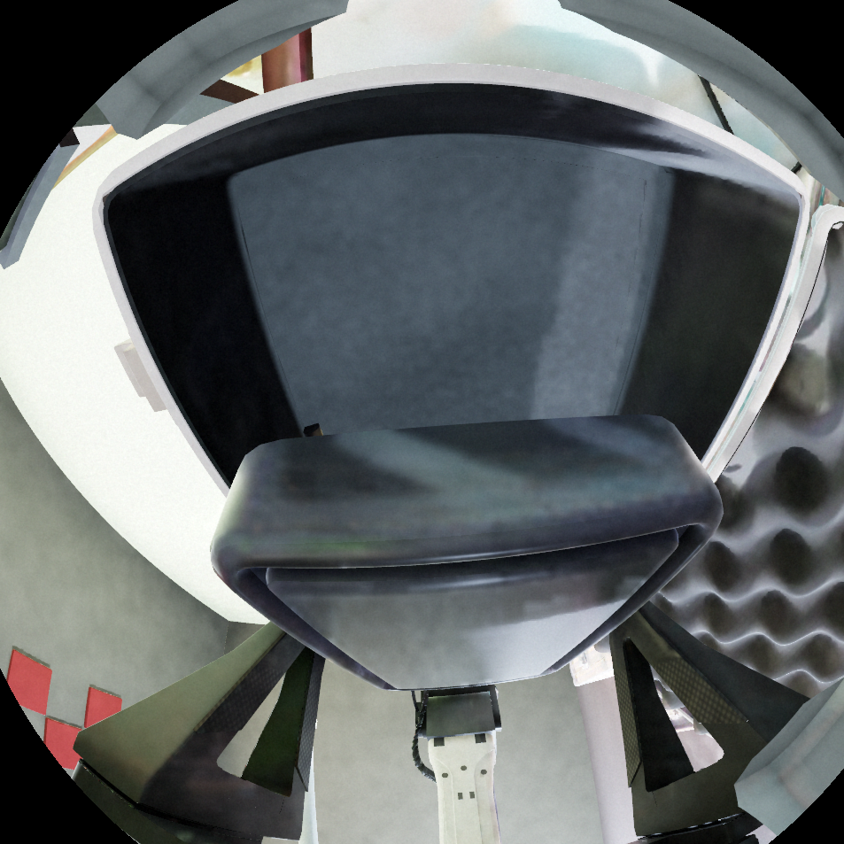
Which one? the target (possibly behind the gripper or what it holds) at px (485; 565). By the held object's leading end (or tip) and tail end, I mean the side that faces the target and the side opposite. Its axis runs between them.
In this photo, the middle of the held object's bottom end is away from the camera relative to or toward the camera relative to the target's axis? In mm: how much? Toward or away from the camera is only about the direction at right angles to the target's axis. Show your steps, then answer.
Leading end at (466, 601), target at (485, 565)
Gap along the axis ≈ 15.9 mm
Pushed straight in, it lands at (461, 558)
Its miss has a component of 10.1 px toward the camera
Scale that way ≈ 1.24 px/mm
Offset = 10.1 / 1.24 = 8.1 mm
=> toward, 8.1 mm

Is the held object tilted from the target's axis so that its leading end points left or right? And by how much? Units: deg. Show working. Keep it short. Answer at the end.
Leading end at (466, 601)
20 mm back along its center line: (473, 661)
If it were straight, that would be at (474, 662)
The difference has a component of 0.5 px left
At about 3.42 px/mm, that's 0.5 / 3.42 = 0.1 mm
Its tail end leans asin(0.1 / 20) = 0° that way
=> 0 degrees

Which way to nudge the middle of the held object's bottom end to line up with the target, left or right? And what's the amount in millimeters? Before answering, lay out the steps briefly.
Leading end at (466, 601), target at (485, 565)
Gap along the axis ≈ 15.9 mm
Pushed straight in, it lands at (461, 558)
Its miss has a component of 23.2 px left
Scale that way ≈ 2.87 px/mm
Offset = 23.2 / 2.87 = 8.1 mm
=> right, 8.1 mm

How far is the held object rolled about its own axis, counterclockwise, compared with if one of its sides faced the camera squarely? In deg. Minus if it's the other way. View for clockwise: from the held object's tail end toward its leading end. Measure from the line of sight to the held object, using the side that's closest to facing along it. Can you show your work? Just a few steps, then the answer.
Across its leading end, its midline runs from (331, 607) to (595, 582)
Square to the camera, that would run from (334, 609) to (597, 579)
So it's rolled about 3° clockwise
=> -3

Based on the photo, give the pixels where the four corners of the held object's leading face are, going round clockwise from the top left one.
(213, 446), (700, 412), (549, 638), (377, 654)

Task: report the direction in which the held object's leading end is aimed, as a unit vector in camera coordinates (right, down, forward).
[-0.09, -0.70, 0.71]

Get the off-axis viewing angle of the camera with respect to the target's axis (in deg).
65 degrees

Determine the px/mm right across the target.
2.8

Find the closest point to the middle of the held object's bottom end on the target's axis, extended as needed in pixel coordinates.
(492, 606)
